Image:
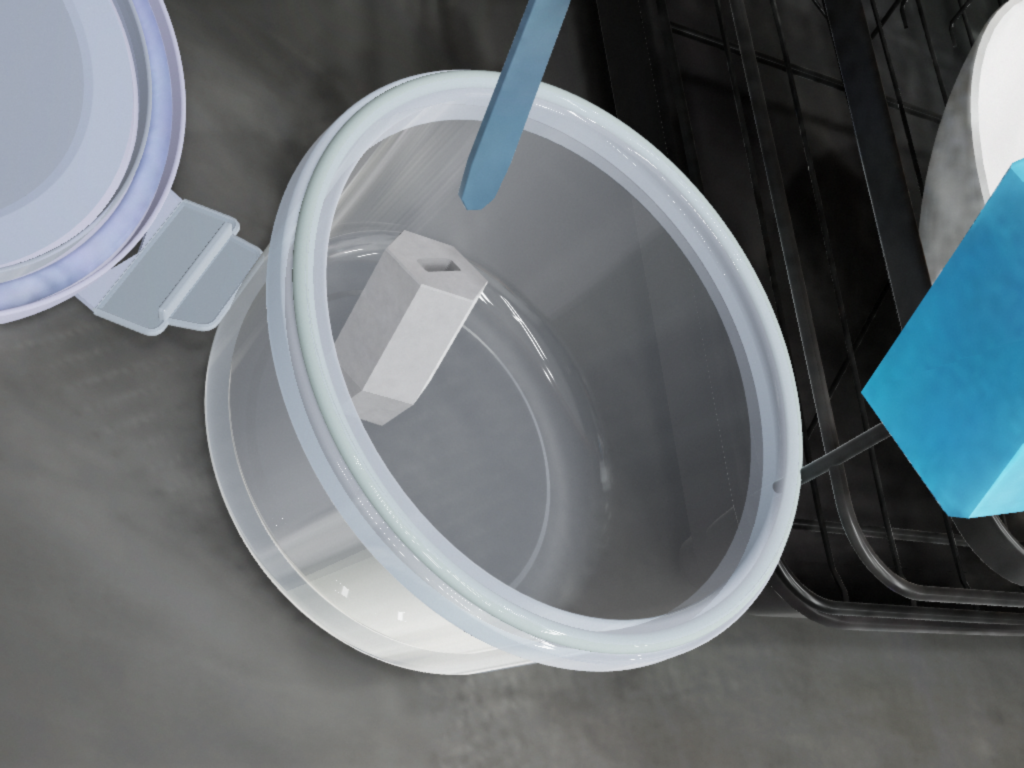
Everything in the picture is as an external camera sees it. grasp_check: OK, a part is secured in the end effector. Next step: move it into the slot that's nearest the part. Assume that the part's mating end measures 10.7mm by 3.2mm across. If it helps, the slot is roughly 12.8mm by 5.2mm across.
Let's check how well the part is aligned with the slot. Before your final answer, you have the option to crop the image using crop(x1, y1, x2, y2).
crop(380, 60, 660, 340)
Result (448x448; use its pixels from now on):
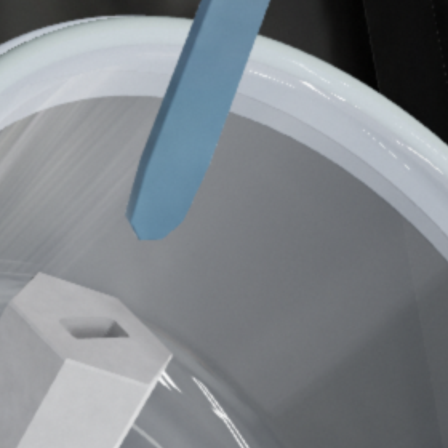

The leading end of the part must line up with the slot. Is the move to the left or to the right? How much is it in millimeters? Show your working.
Leading end at (146, 236), slot at (93, 327)
Gap along the axis ≈ 17.3 mm
Pushed straight in, it lands at (95, 328)
Its miss has a component of 2.3 px to the right
Scale that way ≈ 6.62 px/mm
Offset = 2.3 / 6.62 = 0.3 mm
So: left, 0.3 mm

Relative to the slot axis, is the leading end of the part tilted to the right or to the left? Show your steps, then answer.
Leading end at (146, 236)
30 mm back along its center line: (208, 61)
If it were straight, that would be at (242, 66)
The difference has a component of 32.2 px to the left
At about 7.05 px/mm, that's 32.2 / 7.05 = 4.6 mm
Its rear end leans asin(4.6 / 30) = 9° that way, so its leading end points to the right
So: right

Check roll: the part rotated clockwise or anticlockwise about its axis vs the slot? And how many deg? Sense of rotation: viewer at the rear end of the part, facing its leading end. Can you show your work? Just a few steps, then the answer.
Across its leading end, its midline runs from (128, 236) to (164, 236)
Matched to the slot, that would run from (131, 239) to (161, 233)
So it's rolled about 14° clockwise
So: clockwise, 14°

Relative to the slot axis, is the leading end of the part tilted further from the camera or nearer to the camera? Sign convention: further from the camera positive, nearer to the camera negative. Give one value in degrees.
7

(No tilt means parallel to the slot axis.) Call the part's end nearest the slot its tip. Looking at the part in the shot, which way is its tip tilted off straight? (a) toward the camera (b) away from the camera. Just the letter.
b

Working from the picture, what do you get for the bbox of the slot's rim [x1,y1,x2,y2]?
[59, 316, 127, 338]

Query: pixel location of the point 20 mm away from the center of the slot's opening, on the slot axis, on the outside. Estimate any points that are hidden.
(153, 220)

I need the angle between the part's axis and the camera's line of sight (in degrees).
61°

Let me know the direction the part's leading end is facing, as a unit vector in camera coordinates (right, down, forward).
[-0.30, 0.76, 0.57]
